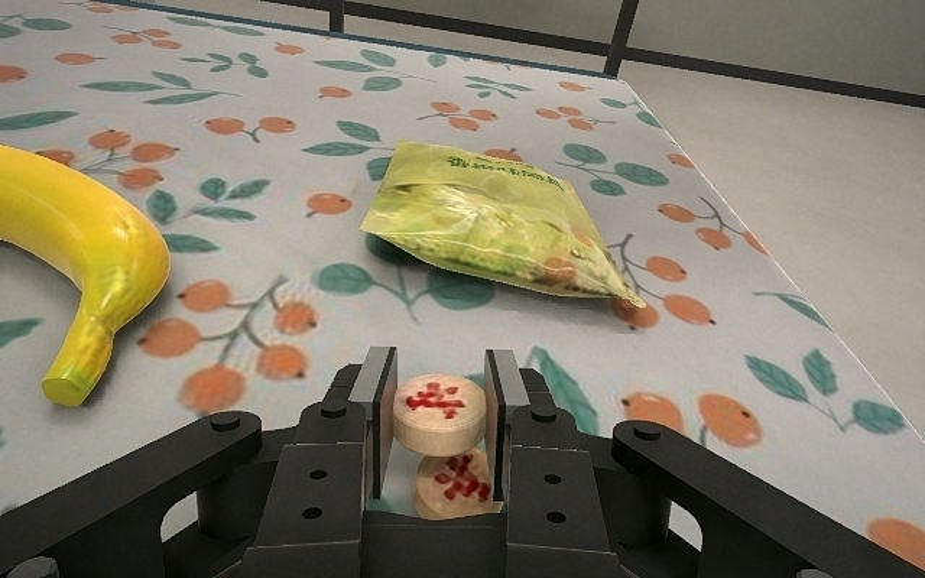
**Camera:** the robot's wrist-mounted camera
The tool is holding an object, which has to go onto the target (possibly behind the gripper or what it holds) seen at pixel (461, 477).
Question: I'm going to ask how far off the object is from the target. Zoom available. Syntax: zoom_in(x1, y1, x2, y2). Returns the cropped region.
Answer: zoom_in(280, 318, 540, 578)
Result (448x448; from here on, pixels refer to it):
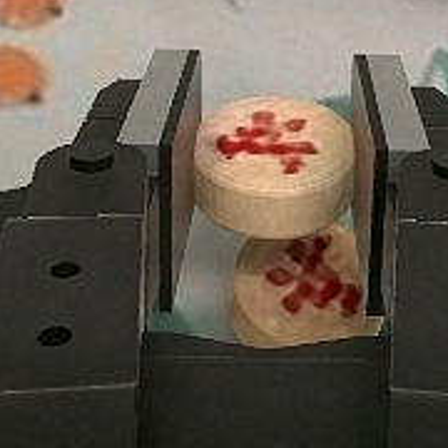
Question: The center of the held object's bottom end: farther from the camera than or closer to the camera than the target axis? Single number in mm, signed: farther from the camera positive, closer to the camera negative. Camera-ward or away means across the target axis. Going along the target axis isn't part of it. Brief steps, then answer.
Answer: Lower end at (273, 190), target at (312, 274)
Gap along the axis ≈ 14.4 mm
Pushed straight on, it lands at (262, 251)
Its miss has a component of 10.8 px farther from the camera
Scale that way ≈ 5.16 px/mm
Offset = 10.8 / 5.16 = 2.1 mm
Final answer: 2.1
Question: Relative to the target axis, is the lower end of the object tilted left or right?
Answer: right
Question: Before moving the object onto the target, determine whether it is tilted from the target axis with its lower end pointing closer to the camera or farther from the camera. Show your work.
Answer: Lower end at (273, 190)
10 mm back along its center line: (275, 134)
If it were straight, that would be at (282, 143)
The difference has a component of 8.3 px farther from the camera
At about 4.92 px/mm, that's 8.3 / 4.92 = 1.7 mm
Its rear end leans asin(1.7 / 10) = 10° that way, so its lower end points closer to the camera
Final answer: closer
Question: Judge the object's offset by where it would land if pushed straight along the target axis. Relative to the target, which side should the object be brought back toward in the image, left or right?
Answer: Right
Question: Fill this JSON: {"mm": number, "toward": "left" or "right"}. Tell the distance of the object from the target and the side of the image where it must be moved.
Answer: {"mm": 8.5, "toward": "right"}
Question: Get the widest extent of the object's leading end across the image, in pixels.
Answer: 164
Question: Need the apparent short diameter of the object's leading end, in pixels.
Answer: 101
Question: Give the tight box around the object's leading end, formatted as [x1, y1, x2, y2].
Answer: [191, 142, 355, 244]
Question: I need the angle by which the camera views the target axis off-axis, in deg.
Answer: 39
